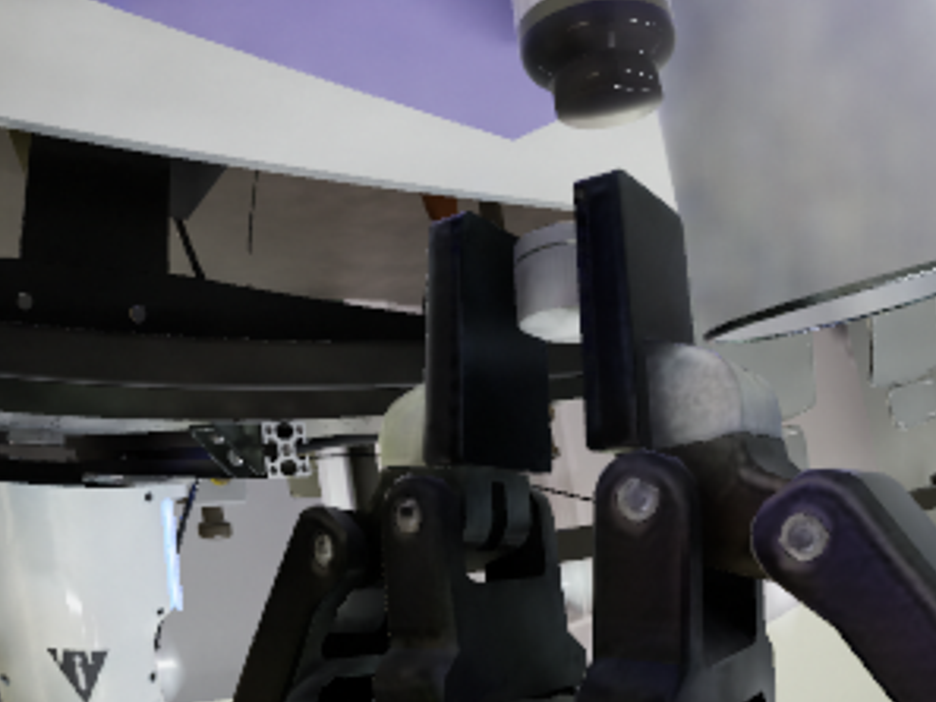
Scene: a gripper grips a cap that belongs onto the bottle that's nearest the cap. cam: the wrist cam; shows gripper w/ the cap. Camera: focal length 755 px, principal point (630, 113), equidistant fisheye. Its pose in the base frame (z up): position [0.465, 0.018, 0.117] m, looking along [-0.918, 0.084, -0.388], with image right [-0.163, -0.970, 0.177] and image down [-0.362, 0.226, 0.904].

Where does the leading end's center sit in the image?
(581, 246)
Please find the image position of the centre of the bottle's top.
(609, 107)
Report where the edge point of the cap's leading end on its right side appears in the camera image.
(648, 240)
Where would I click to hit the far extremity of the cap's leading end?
(586, 269)
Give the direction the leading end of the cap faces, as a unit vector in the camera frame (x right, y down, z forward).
[-0.08, -0.84, 0.53]
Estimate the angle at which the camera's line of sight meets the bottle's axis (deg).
66°
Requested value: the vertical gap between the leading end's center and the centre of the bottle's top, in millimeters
15.6 mm
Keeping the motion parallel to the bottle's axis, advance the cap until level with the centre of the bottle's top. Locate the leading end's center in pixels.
(567, 156)
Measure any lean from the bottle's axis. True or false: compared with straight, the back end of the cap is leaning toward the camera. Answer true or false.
true
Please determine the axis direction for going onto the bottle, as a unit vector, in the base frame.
[0.00, 0.00, -1.00]
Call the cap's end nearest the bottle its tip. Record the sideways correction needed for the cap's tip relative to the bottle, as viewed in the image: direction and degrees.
Left, 5°
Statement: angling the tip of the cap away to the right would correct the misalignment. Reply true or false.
false
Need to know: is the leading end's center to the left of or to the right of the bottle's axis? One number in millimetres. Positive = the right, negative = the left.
-7.9
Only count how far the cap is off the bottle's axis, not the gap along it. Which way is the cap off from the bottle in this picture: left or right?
left
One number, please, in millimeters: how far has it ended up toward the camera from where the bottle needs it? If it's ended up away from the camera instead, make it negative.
-17.3 mm
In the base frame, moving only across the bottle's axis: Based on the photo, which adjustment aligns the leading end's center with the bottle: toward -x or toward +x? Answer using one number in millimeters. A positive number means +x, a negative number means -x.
15.9
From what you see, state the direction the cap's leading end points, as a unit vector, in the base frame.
[-0.17, -0.07, -0.98]
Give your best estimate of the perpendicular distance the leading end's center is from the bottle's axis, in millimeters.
19.0 mm
